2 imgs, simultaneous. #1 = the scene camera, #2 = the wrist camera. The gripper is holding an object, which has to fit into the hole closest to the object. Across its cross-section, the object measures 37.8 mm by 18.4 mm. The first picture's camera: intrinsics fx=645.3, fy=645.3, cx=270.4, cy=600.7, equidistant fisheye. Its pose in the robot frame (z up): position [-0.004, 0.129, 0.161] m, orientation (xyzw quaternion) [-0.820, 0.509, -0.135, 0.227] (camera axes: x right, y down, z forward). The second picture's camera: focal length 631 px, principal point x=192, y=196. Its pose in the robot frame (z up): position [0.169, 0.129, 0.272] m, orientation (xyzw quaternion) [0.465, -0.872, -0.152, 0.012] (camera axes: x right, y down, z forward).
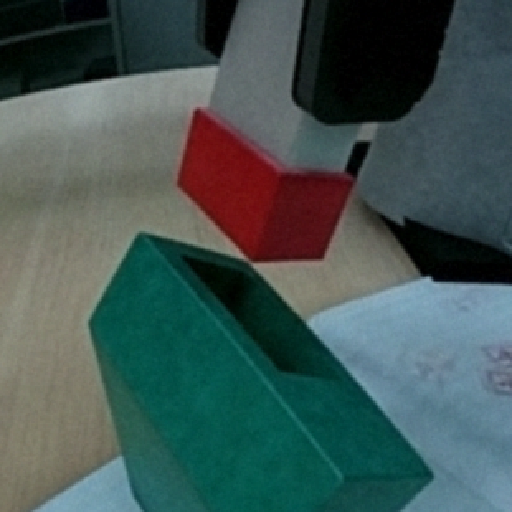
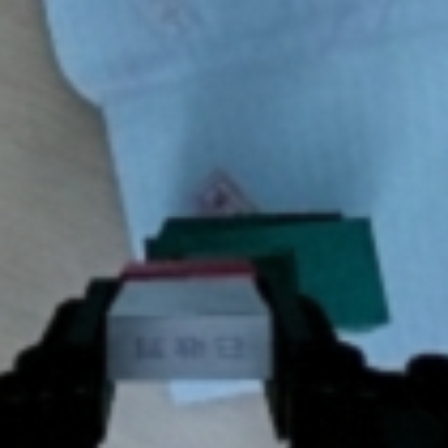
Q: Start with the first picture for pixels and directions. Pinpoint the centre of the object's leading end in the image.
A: x=246, y=219

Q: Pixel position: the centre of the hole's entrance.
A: x=260, y=314

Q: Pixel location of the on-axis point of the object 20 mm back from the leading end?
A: x=270, y=141

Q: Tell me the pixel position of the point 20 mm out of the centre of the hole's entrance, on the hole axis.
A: x=313, y=245

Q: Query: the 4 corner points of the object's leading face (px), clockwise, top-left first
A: x=174, y=185, x=242, y=184, x=324, y=262, x=250, y=264

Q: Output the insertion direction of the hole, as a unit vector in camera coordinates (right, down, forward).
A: [-0.56, 0.57, 0.61]

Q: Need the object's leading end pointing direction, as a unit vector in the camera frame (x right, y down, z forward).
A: [-0.27, 0.50, 0.82]

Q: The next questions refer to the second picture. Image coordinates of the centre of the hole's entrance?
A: x=235, y=282

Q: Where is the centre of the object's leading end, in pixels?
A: x=188, y=291

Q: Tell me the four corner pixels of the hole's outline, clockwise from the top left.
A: x=169, y=255, x=293, y=243, x=303, y=310, x=175, y=322

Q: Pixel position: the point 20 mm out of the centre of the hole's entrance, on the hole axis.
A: x=241, y=269

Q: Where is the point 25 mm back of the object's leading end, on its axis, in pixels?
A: x=188, y=307

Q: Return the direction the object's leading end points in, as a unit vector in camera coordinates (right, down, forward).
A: [-0.01, -0.03, 1.00]

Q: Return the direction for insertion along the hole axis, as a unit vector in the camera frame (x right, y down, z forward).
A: [-0.02, 0.33, 0.94]

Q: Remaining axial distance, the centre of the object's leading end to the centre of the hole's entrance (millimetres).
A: 15 mm

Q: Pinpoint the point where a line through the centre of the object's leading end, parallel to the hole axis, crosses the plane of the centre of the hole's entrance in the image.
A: x=187, y=299

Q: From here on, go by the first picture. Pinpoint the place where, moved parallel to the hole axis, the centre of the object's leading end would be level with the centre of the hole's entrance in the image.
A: x=211, y=270

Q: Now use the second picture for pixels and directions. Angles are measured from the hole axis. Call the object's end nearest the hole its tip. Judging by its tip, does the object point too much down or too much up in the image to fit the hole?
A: up

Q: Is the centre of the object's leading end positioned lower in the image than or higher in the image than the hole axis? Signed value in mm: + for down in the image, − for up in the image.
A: 6

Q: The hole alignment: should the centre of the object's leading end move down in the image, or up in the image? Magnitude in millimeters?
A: 6 mm up

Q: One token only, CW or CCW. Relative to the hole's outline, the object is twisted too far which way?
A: CW

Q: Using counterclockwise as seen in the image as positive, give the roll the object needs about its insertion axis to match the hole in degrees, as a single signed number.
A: 5

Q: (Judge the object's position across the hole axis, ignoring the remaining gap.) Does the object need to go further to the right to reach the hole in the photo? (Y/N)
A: Y

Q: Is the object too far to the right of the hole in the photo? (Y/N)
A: N
